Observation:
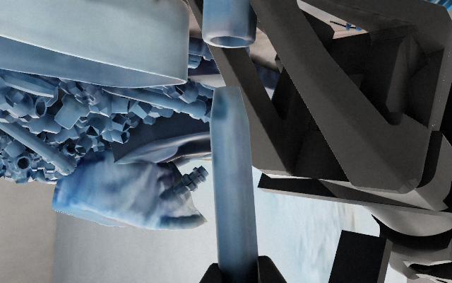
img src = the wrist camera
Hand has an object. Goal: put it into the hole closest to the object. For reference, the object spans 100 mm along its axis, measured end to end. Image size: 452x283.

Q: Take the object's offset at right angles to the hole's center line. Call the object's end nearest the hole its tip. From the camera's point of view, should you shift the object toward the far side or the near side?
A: The far side
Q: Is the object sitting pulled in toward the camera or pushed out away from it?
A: Pulled in toward the camera, 7.8 mm.
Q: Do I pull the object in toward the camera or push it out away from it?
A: Push it out away from the camera, 7.8 mm.
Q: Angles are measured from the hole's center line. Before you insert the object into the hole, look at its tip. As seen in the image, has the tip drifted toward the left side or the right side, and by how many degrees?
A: The left side, 6.7 degrees
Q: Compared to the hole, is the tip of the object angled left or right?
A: Left.
